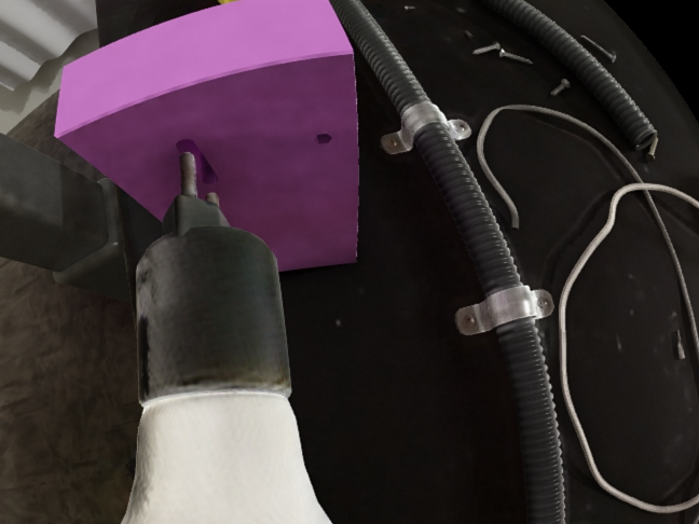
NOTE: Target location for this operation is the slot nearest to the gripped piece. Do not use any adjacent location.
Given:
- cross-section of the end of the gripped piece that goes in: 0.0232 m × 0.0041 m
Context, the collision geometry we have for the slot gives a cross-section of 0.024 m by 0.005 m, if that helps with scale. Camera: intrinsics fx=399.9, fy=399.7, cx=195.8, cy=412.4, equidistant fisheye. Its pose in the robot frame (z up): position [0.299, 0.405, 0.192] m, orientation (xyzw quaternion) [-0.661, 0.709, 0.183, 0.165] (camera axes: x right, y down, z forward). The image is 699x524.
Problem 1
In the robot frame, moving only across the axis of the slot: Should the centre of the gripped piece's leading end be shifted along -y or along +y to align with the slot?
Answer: -y

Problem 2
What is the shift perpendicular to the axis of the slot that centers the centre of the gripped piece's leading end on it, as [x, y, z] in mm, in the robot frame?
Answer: [0.0, -1.2, 2.5]

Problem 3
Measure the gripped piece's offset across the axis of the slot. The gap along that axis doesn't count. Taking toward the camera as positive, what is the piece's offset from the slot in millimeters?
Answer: -2.8 mm

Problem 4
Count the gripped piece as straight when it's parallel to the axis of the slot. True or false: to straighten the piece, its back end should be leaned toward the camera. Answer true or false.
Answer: false

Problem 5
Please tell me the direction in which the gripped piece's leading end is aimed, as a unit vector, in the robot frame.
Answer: [0.99, 0.05, -0.13]

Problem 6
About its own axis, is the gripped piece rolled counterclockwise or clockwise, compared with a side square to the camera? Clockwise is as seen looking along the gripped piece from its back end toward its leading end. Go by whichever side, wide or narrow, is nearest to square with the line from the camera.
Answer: counterclockwise
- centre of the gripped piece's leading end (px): (199, 176)
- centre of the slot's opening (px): (198, 163)
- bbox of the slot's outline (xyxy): [176, 139, 218, 184]
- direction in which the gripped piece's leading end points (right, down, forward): [-0.06, -0.99, 0.13]
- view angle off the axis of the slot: 54.9°
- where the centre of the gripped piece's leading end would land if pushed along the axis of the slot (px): (199, 168)
